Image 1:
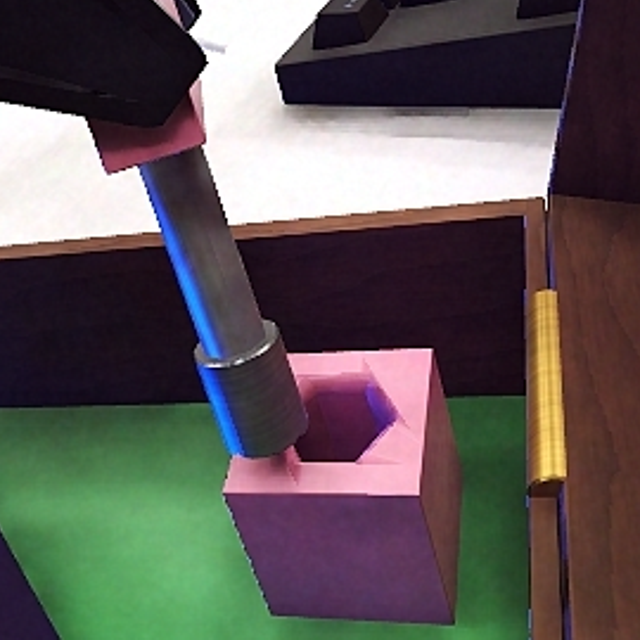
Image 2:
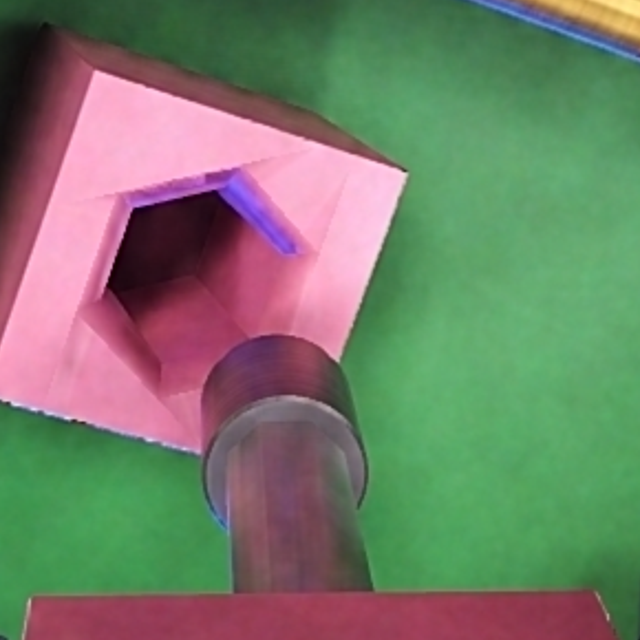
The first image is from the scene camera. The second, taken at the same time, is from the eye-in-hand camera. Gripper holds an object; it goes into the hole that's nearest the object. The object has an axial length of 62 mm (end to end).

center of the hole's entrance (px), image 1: (331,416)
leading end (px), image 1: (267,432)
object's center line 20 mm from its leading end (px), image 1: (220,299)
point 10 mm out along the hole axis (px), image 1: (314,362)
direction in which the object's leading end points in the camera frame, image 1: [0.31, 0.92, 0.25]
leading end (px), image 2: (276,405)
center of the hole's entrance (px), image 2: (199,283)
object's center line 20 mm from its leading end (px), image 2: (290,510)
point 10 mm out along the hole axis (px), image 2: (230,319)
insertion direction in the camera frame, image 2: [-0.26, -0.23, 0.94]
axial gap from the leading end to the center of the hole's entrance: 4.9 mm
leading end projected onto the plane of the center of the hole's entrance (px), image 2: (259,385)
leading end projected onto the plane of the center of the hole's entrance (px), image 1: (276,459)
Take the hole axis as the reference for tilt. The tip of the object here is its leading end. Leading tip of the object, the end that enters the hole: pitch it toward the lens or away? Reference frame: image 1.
Away
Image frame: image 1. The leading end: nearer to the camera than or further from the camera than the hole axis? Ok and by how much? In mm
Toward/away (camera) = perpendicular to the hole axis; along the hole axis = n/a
4.2 mm nearer
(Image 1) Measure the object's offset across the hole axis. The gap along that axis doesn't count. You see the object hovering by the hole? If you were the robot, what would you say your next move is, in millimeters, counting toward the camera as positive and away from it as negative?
-4.2 mm
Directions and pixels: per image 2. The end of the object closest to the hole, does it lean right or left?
It leans right.
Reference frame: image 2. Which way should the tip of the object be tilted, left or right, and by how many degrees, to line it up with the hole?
Left, 12 degrees
